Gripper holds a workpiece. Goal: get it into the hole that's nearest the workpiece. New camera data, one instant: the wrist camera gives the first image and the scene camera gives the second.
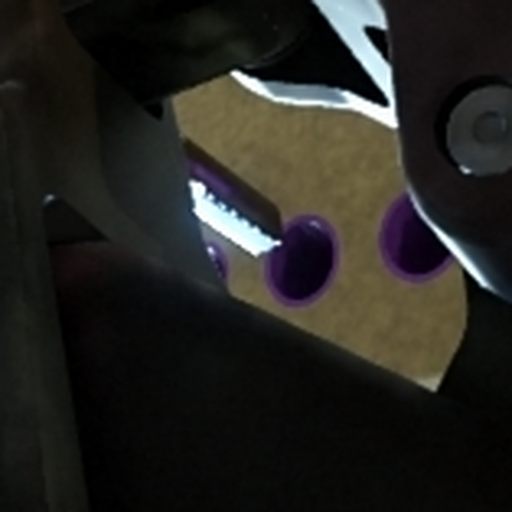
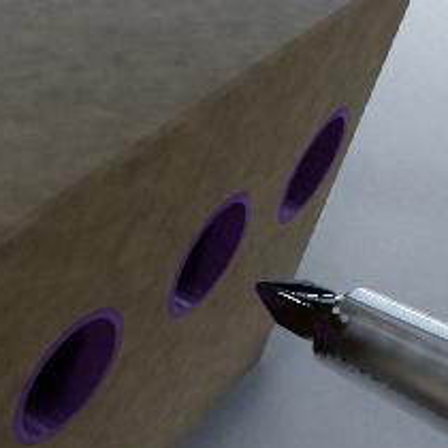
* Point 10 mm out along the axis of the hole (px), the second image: (283, 296)
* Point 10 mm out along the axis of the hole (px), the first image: (273, 235)
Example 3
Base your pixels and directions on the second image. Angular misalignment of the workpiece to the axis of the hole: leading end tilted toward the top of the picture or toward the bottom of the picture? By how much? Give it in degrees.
2° down
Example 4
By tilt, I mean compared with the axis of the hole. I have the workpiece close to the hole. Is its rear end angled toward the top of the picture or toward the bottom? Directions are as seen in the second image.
Top
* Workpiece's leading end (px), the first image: (281, 240)
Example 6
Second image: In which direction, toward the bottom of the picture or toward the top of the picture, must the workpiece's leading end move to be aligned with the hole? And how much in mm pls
0.3 mm up
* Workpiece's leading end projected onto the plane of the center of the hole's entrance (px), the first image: (299, 256)
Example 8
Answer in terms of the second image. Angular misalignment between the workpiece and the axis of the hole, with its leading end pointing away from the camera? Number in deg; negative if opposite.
17
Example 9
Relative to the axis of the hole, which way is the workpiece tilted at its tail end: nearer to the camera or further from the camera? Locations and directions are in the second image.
Nearer
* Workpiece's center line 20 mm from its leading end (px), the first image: (241, 212)
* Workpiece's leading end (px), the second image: (257, 284)
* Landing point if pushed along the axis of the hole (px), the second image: (211, 260)
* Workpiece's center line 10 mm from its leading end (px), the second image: (330, 321)
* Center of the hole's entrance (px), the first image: (301, 259)
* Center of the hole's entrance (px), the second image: (211, 257)
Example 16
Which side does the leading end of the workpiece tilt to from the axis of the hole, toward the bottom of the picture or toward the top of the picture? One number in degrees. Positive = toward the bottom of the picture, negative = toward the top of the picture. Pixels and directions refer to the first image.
-2
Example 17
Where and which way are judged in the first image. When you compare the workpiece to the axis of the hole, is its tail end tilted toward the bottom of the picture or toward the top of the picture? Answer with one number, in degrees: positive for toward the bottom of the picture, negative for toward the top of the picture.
2
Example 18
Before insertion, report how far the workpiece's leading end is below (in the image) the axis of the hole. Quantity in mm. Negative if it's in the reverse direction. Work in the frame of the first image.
-0.3
